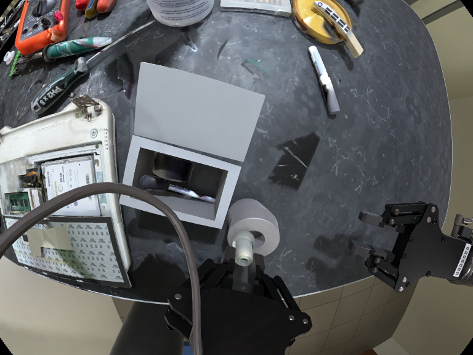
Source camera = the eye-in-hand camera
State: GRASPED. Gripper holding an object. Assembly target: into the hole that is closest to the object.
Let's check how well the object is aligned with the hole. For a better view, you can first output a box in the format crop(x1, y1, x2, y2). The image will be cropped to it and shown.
crop(180, 210, 280, 310)
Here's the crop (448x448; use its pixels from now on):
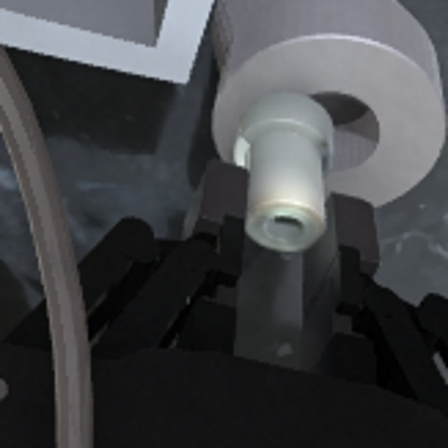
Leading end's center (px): (285, 129)
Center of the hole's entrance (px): (329, 133)
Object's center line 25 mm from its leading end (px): (276, 215)
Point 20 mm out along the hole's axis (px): (327, 199)
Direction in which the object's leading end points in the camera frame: [0.10, -0.38, 0.92]
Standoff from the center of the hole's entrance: 0 mm
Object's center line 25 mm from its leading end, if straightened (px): (278, 213)
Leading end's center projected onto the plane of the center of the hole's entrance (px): (285, 128)
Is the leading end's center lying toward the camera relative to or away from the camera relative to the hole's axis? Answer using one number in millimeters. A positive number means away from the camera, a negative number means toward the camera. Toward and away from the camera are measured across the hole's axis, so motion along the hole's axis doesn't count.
-1
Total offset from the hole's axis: 9 mm
